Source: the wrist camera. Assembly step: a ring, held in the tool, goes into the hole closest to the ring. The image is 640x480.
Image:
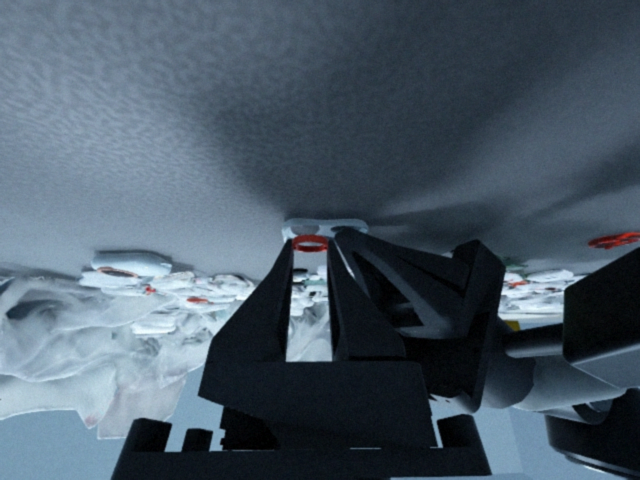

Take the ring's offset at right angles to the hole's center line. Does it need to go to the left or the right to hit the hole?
right
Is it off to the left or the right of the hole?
left
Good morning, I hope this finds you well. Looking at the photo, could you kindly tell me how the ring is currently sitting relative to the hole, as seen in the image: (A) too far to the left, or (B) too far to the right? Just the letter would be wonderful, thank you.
A
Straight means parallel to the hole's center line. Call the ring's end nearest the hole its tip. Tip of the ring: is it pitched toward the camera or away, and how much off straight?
Toward, 6°
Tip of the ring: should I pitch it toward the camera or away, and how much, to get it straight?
Away, 6°
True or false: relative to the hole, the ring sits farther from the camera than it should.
False
